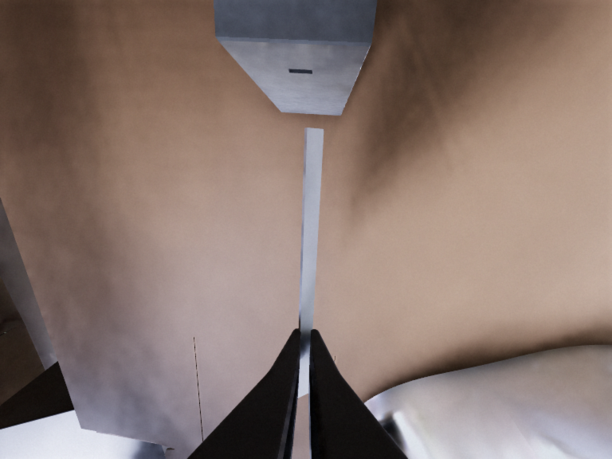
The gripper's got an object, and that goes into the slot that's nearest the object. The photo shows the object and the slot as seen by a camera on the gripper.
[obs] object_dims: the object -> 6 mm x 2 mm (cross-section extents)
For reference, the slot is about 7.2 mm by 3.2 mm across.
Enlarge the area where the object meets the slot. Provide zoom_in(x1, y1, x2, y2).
zoom_in(230, 30, 430, 230)
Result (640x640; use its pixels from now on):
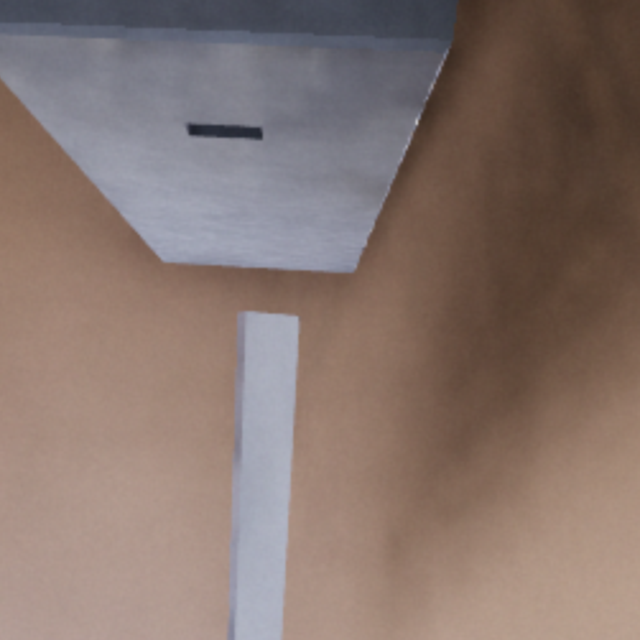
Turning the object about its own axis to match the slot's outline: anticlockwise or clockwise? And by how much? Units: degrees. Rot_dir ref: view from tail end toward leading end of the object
29° anticlockwise
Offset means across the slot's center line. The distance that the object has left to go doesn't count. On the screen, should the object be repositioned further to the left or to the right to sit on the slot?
It should be repositioned further to the left.
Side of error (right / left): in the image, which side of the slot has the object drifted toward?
Right
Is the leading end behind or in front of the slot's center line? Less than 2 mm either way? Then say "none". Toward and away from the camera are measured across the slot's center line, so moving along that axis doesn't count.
none
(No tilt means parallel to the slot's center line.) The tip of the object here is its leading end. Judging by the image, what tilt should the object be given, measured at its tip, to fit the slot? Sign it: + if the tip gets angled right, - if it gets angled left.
2°
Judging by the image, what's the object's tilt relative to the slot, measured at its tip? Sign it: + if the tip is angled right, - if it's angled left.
-2°
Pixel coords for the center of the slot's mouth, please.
(224, 131)
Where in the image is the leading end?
(268, 314)
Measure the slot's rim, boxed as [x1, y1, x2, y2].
[184, 123, 263, 139]
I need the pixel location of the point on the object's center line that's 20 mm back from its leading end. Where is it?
(260, 513)
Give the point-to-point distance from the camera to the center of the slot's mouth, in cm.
8.2 cm
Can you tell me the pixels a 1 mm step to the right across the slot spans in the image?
10.6
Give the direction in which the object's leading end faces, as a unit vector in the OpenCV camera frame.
[0.04, -0.95, -0.32]
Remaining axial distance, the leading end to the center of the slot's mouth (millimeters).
15.6 mm
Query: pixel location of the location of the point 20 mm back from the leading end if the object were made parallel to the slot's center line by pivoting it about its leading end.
(255, 514)
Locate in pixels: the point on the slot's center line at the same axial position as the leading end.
(215, 311)
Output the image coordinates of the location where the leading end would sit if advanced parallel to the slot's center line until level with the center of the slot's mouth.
(281, 133)
